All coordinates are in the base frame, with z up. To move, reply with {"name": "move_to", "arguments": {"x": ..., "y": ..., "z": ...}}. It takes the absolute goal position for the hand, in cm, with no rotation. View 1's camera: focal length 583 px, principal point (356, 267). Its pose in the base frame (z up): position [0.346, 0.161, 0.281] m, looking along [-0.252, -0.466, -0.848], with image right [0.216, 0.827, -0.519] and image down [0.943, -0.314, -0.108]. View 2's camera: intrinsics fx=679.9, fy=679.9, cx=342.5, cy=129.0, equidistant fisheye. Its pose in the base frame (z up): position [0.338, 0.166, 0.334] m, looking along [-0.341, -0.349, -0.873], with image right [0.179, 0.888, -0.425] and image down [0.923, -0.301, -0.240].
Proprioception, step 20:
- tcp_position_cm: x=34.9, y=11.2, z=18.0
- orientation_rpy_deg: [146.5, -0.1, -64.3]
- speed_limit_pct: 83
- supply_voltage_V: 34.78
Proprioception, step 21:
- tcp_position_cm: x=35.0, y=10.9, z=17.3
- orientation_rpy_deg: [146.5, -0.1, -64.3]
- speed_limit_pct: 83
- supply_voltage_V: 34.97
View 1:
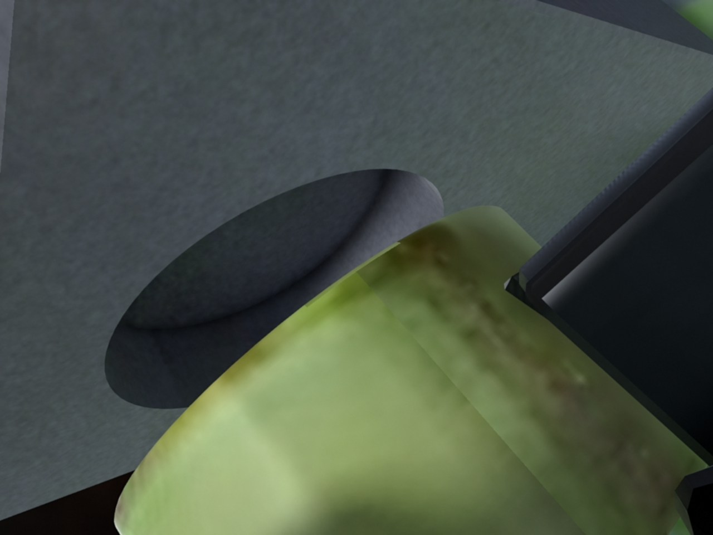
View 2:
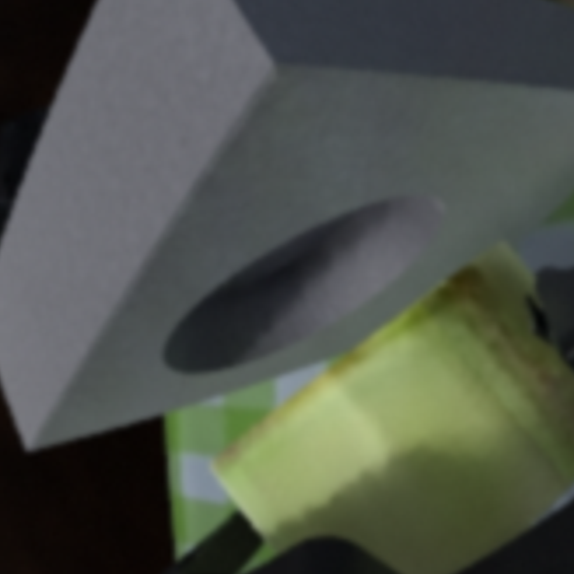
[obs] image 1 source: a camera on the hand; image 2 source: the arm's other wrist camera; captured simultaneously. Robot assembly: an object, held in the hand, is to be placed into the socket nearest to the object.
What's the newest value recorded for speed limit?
83%
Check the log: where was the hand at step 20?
x=34.9, y=11.2, z=18.0
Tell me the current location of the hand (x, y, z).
x=35.0, y=10.9, z=17.3
